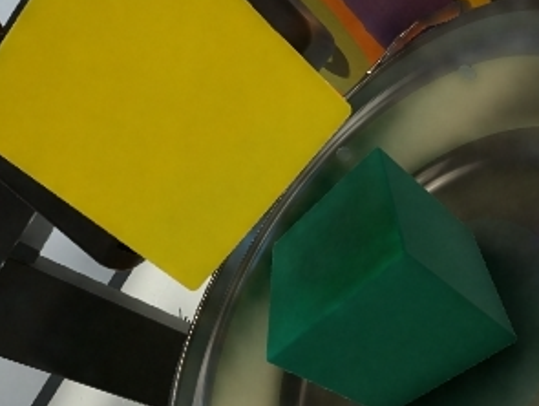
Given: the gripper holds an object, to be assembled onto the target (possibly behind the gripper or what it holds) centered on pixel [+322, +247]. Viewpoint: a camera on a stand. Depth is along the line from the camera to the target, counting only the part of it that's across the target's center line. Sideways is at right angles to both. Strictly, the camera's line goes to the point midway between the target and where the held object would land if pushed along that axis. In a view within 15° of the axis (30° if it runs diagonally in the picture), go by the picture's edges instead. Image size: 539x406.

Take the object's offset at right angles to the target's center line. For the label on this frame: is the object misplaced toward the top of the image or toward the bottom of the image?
Top
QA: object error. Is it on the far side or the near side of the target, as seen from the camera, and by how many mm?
Near side, 3.1 mm
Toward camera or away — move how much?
3.1 mm away from the camera.
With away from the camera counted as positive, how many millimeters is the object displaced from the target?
-3.1 mm
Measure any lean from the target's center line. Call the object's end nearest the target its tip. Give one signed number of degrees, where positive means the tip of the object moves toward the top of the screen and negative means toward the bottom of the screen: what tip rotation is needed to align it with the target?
6
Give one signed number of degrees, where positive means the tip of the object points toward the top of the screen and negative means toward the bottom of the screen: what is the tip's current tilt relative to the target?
-6
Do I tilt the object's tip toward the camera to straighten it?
No.
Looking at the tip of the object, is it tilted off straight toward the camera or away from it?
Toward
